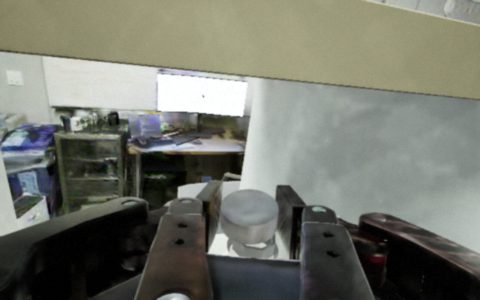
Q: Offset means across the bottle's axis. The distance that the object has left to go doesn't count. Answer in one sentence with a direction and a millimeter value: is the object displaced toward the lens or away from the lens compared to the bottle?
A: It is displaced 2.8 mm toward the lens.
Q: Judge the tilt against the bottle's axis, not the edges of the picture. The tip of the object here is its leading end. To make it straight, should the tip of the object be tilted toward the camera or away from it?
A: The tip should be tilted 6° toward the camera.
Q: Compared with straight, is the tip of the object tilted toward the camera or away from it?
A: The tip is tilted 6° away from the camera.
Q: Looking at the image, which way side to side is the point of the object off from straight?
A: Right
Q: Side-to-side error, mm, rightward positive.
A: -3.9 mm
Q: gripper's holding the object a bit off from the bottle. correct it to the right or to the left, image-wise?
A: to the right
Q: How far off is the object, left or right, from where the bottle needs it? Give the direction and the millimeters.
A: 3.9 mm left
